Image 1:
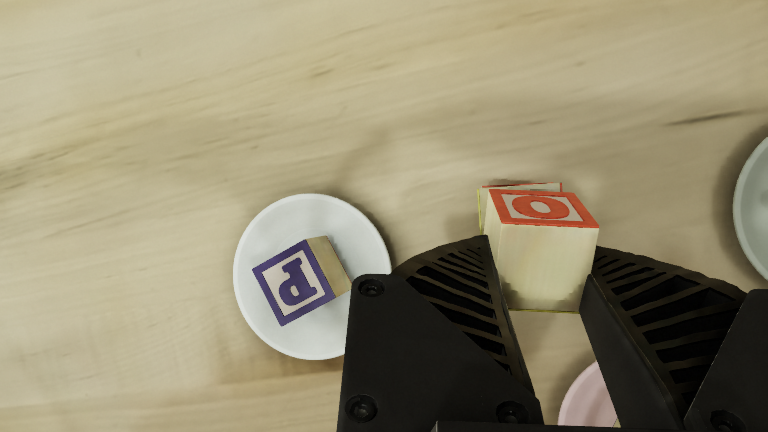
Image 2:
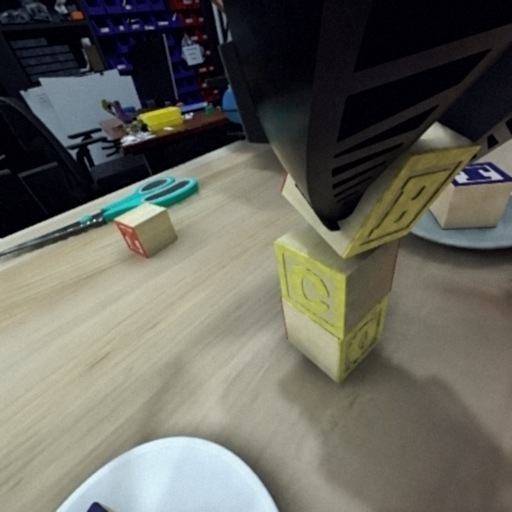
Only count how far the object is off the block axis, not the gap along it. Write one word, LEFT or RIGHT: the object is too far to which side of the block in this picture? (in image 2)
RIGHT

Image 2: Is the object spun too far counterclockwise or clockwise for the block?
Clockwise

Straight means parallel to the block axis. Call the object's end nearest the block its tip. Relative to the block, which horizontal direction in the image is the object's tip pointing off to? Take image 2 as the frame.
Left

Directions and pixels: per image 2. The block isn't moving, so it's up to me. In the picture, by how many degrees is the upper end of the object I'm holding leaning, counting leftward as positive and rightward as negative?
-23°

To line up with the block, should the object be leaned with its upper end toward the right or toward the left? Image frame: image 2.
Its upper end should be leaned toward the left.

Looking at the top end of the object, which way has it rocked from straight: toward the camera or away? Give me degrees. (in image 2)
Toward the camera, 6°

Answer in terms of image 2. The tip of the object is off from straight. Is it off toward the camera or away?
away

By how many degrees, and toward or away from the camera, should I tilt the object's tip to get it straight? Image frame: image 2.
6 degrees, toward the camera.
